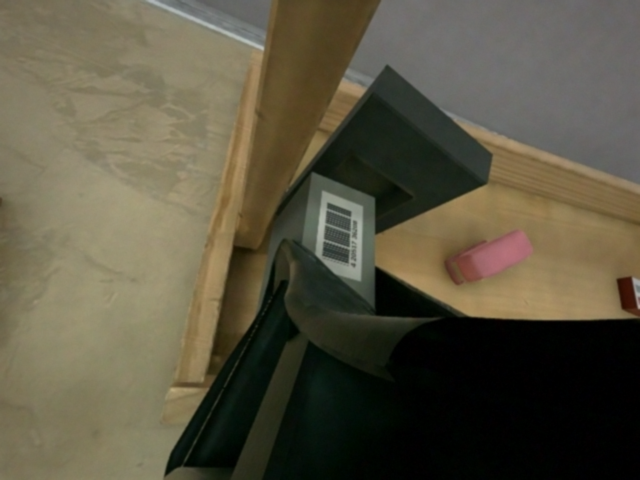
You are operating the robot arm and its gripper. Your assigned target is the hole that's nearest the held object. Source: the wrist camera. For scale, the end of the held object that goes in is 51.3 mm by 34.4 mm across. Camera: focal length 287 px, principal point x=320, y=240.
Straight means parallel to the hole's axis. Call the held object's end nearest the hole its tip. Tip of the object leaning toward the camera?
No
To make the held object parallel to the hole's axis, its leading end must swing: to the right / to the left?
right
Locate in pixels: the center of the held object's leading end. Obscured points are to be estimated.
x=320, y=211
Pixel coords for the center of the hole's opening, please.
x=354, y=197
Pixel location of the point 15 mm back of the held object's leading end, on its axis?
x=317, y=235
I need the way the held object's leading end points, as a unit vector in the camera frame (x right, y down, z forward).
[0.09, -0.86, 0.50]
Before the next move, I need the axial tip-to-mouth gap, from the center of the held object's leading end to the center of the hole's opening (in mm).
16.4
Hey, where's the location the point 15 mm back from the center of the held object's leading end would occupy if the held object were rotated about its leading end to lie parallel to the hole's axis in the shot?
x=308, y=234
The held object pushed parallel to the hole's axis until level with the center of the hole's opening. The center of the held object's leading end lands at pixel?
x=331, y=188
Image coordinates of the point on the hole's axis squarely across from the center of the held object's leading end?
x=343, y=221
